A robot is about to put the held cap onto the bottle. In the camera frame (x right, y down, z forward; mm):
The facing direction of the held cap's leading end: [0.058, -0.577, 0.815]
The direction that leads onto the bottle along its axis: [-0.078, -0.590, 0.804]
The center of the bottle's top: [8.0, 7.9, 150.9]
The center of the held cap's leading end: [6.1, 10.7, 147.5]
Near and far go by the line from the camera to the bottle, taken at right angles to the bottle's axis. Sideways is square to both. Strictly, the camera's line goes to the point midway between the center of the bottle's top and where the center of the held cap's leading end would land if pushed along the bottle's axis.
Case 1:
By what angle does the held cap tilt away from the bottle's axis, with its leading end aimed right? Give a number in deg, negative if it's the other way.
8
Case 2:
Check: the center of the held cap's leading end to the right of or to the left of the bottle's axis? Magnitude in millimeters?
2.2 mm left
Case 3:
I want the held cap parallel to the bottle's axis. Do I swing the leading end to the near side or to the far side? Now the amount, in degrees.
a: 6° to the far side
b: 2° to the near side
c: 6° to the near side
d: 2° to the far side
b
